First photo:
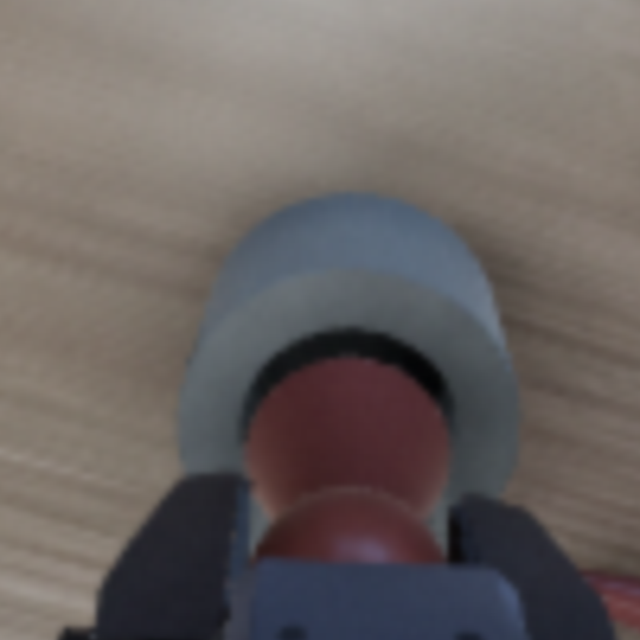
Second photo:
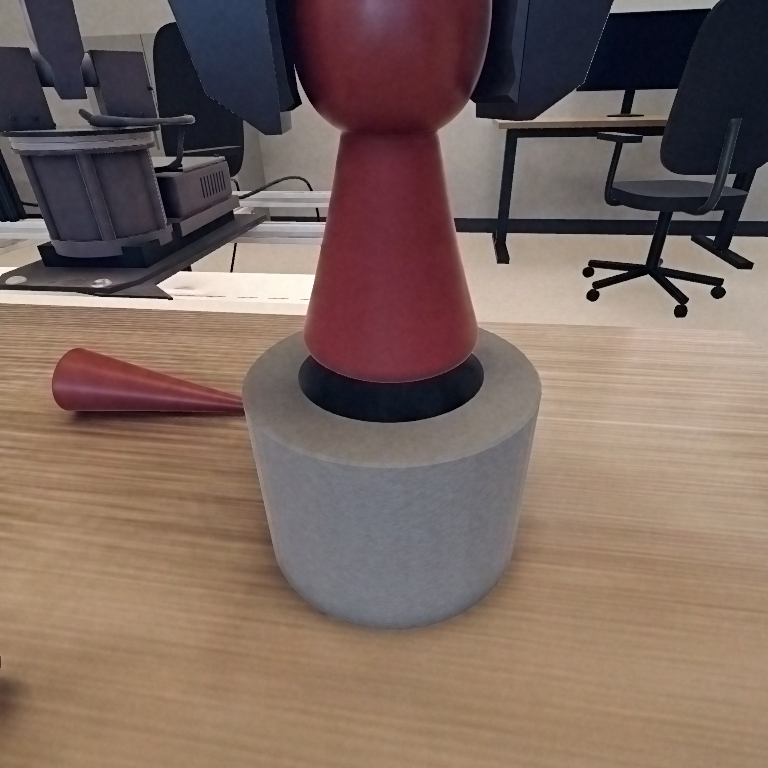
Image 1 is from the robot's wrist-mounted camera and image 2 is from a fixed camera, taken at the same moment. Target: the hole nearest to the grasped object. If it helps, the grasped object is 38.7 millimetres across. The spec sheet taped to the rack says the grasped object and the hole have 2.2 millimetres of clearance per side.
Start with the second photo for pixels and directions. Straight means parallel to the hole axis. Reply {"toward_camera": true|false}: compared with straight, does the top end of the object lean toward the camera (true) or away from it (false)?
{"toward_camera": true}
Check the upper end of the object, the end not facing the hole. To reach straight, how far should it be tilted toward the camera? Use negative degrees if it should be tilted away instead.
-5°
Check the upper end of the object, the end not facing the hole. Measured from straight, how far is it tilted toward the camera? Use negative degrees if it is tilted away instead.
5°
